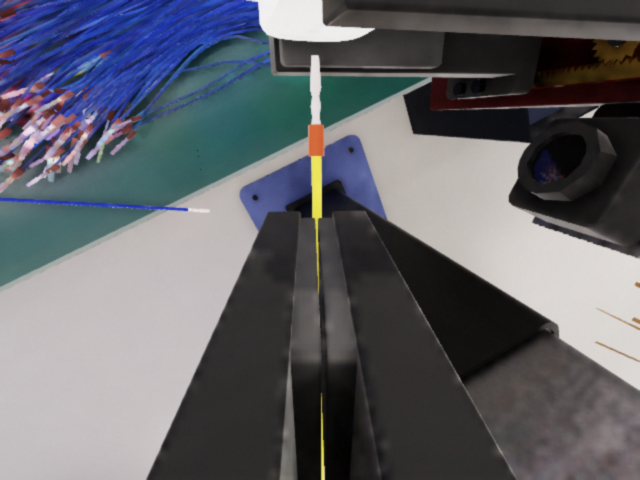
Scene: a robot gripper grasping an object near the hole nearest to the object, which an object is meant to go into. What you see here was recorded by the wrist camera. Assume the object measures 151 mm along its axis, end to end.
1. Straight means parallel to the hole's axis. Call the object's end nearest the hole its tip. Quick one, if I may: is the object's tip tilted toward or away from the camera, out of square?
Away
